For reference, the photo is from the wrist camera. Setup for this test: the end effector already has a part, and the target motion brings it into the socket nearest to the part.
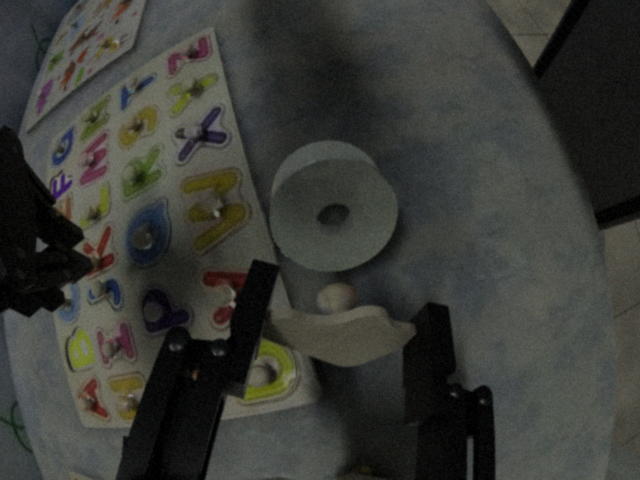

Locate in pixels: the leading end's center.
(336, 289)
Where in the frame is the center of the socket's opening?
(334, 220)
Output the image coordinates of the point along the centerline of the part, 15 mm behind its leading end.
(342, 333)
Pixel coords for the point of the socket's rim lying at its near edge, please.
(331, 203)
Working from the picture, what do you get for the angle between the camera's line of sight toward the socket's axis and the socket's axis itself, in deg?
30°
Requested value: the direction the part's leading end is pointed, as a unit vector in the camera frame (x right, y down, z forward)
[-0.08, -0.71, 0.70]
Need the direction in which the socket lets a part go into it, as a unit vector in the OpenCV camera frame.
[-0.08, -0.54, 0.84]
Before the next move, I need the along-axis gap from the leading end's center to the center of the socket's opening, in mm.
34.3 mm
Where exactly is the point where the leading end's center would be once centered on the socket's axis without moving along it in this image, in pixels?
(349, 277)
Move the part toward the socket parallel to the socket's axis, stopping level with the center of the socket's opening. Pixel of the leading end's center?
(325, 231)
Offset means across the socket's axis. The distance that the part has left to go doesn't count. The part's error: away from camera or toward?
Away from the camera.
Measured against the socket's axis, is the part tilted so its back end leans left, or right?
left
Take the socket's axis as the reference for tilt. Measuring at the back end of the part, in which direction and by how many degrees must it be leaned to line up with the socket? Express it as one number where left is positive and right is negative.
-3°
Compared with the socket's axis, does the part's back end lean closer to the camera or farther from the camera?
farther
